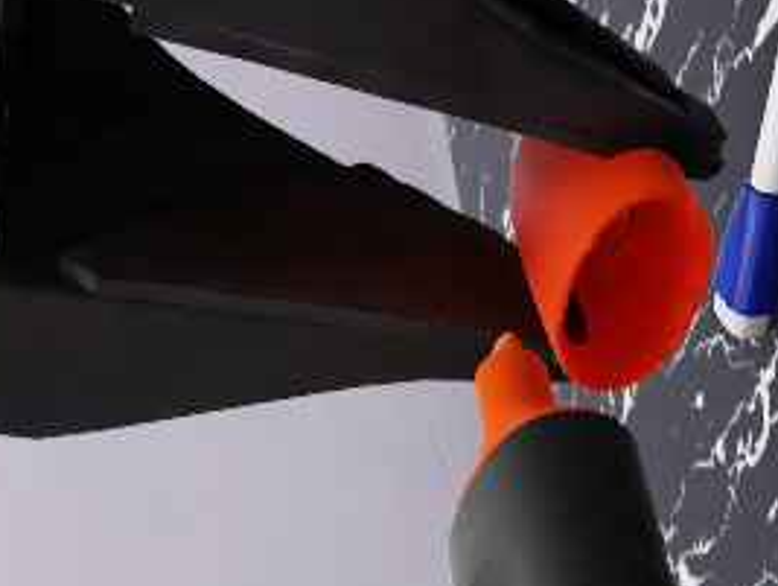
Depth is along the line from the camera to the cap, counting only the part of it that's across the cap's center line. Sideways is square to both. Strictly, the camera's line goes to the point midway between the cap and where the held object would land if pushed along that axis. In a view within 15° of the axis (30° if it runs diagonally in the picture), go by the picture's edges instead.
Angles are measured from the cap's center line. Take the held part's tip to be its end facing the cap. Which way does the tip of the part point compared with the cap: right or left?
Right
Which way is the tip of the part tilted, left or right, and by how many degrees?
Right, 5.0 degrees
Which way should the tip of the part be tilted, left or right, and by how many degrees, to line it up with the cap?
Left, 5.0 degrees
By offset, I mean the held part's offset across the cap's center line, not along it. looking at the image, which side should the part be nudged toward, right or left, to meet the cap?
right
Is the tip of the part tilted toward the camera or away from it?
toward
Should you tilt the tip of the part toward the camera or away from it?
away
